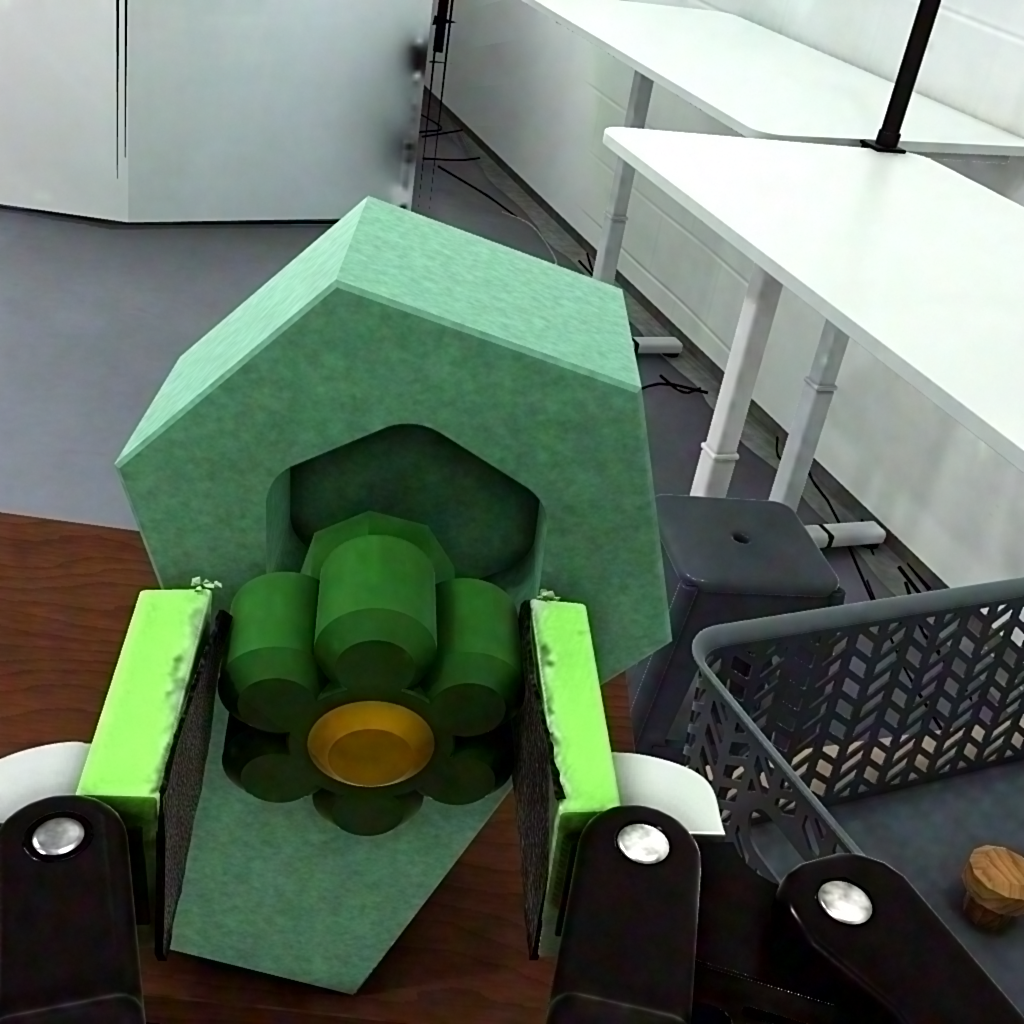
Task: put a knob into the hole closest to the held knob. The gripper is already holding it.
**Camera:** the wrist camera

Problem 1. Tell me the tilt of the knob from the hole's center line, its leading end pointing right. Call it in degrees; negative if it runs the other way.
-5.6
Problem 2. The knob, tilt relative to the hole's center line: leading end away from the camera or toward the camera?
toward
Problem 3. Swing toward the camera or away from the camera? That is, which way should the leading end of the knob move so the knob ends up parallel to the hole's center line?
away
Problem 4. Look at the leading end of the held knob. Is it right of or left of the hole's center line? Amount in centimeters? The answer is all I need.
left, 0.36 cm
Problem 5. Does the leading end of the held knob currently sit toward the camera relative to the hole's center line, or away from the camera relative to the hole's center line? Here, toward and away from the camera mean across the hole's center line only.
away
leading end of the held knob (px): (376, 570)
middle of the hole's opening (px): (404, 558)
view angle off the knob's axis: 40.3°
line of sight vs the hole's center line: 33.2°
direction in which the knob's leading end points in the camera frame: [-0.07, -0.61, 0.79]
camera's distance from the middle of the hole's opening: 17.2 cm
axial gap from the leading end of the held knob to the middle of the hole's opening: 0.28 cm
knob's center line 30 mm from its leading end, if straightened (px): (350, 710)
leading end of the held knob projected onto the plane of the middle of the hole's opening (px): (378, 559)
